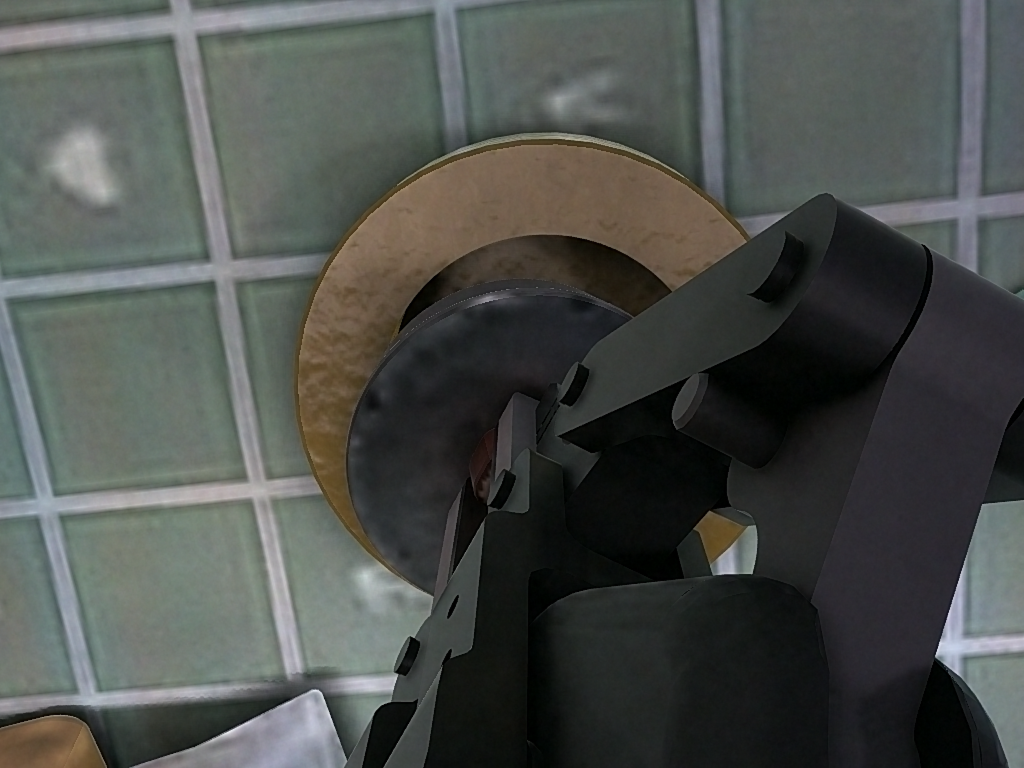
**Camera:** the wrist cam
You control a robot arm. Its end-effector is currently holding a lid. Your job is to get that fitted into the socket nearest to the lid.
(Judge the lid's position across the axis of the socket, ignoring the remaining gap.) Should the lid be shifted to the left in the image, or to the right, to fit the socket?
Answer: It should be shifted to the right.
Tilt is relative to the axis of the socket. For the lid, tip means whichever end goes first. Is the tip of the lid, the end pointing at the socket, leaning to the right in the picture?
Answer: No
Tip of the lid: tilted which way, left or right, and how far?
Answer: 9.1° to the left
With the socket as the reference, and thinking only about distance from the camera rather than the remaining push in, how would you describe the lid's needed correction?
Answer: Closer to the camera
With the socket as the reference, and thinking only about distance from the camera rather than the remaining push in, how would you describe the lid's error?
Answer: Further from the camera than the target
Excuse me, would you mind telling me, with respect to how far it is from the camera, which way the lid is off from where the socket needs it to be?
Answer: Too far from the camera
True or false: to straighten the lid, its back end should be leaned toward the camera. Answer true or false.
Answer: true
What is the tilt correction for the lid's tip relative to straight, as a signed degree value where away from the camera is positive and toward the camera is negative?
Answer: +6.8°
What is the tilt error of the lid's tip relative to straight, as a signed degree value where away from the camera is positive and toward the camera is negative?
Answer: -6.8°
